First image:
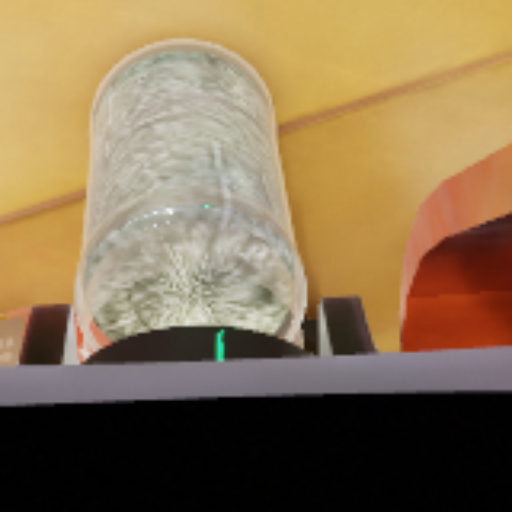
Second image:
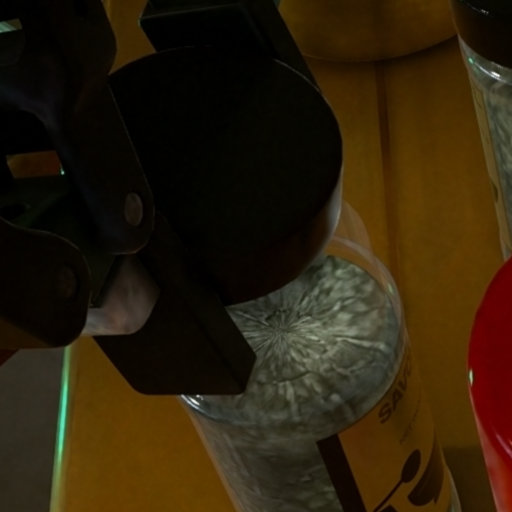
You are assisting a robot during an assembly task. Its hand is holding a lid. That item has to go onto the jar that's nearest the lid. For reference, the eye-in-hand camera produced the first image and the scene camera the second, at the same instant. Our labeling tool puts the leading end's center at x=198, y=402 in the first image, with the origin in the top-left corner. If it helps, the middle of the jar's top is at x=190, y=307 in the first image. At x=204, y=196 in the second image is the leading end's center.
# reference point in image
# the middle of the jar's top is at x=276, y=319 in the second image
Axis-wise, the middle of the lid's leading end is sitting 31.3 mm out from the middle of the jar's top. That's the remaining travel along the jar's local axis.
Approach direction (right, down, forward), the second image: [0.26, 0.62, 0.74]
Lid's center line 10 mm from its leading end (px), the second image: x=202, y=157
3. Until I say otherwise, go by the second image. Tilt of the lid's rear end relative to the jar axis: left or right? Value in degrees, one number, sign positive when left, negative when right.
-12
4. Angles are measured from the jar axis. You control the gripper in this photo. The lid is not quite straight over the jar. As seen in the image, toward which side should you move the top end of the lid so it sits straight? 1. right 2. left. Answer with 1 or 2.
2
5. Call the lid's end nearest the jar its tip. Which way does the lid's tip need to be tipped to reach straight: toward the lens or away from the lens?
Toward the lens, by 9°.
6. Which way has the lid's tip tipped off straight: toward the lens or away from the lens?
Away from the lens, by 9°.
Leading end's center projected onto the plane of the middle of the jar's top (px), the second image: x=252, y=315
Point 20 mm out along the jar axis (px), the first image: x=194, y=378
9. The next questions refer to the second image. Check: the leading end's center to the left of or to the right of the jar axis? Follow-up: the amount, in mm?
Left, 4 mm
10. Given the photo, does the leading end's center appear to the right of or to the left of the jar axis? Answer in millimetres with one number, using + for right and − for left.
-4
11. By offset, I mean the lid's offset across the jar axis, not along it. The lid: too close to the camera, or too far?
Too far
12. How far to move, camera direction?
3 mm toward the camera.
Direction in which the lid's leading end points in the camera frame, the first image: [-0.01, -0.75, 0.66]
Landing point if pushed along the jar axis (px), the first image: x=192, y=287
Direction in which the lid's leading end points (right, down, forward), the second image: [0.02, 0.56, 0.83]
